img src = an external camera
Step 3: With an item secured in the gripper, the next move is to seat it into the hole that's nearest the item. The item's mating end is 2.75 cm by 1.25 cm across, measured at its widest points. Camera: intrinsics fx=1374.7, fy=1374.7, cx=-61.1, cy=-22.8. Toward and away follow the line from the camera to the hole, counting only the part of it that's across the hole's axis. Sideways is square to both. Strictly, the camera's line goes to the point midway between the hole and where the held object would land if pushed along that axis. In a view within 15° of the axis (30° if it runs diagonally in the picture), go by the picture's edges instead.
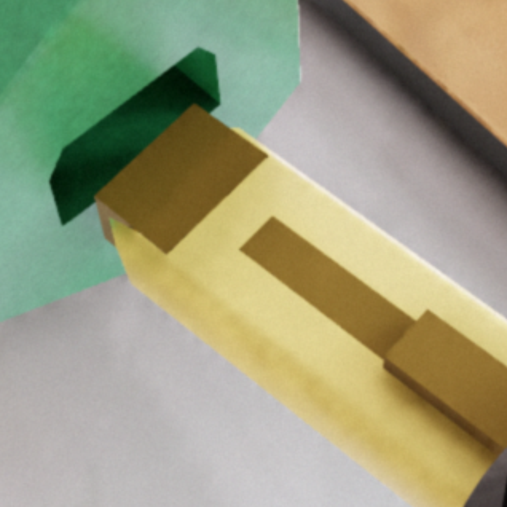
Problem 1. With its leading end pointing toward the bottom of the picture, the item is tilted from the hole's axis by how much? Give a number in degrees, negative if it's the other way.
5

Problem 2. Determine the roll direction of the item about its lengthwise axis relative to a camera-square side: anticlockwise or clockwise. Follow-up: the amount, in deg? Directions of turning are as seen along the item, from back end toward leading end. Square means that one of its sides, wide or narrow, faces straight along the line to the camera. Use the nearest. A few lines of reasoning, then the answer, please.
Across its leading end, its midline runs from [99, 217] to [197, 125]
Square to the camera, that would run from [106, 227] to [191, 114]
So it's rolled about 22° clockwise
=> Clockwise, 22 degrees

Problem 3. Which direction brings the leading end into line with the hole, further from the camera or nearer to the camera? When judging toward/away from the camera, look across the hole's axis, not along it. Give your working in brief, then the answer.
Leading end at [149, 170], hole at [136, 132]
Gap along the axis ≈ 4.1 mm
Pushed straight in, it lands at [131, 154]
Its miss has a component of 11.2 px further from the camera
Scale that way ≈ 3.14 px/mm
Offset = 11.2 / 3.14 = 3.6 mm
=> Nearer

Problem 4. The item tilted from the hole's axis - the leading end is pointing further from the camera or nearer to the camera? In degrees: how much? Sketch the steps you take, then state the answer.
If it were straight, the item would be seen about 62° from end-on
It's seen about 65° from end-on
Its back end leans 65 - 62 = 3° further from the camera, so its leading end points nearer to the camera
=> Nearer, 3 degrees

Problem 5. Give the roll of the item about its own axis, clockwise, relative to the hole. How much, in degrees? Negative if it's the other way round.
0

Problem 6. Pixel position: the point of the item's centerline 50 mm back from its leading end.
[425, 381]

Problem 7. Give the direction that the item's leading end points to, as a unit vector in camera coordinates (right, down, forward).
[-0.64, -0.47, 0.60]

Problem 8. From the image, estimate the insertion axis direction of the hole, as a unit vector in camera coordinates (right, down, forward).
[-0.57, -0.53, 0.63]

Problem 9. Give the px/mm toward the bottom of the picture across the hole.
6.5

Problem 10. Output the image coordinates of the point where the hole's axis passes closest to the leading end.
[154, 148]

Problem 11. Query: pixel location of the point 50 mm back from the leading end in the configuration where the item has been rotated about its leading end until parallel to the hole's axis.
[400, 404]
